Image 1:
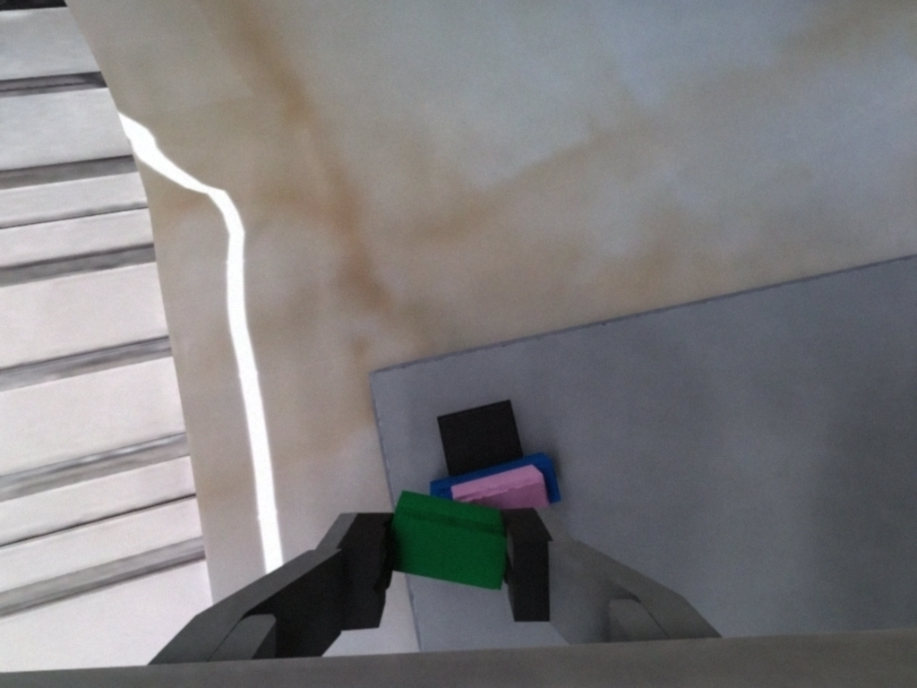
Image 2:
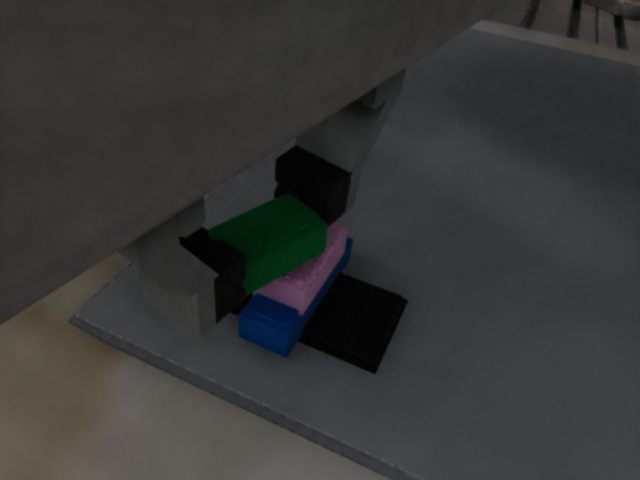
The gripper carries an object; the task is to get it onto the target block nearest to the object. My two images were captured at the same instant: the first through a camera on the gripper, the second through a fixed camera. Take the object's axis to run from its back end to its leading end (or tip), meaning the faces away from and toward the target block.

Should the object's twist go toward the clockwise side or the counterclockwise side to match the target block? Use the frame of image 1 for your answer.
counterclockwise
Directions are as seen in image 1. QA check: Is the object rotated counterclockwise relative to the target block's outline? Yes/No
No
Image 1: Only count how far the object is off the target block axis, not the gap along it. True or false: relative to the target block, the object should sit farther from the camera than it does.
True
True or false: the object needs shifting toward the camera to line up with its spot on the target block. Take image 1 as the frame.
False
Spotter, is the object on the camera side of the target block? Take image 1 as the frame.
Yes
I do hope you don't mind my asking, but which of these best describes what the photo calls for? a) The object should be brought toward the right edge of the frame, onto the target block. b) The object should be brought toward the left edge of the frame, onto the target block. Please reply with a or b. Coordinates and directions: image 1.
a
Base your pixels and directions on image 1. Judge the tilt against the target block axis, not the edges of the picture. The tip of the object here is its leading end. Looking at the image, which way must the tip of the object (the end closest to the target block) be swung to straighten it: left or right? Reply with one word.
left
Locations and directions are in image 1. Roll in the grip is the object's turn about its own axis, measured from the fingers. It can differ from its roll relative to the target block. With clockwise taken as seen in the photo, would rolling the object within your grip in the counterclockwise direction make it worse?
No
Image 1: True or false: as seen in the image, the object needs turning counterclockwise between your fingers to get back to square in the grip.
True
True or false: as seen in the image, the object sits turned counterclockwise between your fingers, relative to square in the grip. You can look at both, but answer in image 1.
False
